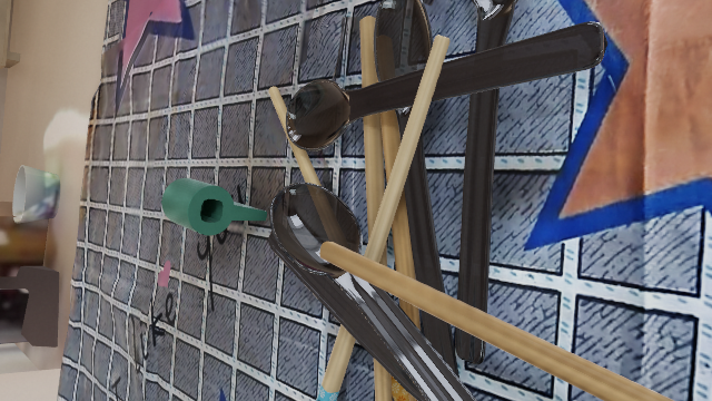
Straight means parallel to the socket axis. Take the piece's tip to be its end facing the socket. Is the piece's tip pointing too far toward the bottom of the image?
No
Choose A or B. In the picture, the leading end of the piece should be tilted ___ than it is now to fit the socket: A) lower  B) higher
A
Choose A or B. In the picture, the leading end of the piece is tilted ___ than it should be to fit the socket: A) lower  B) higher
B
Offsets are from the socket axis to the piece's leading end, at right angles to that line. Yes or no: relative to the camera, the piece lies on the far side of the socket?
No
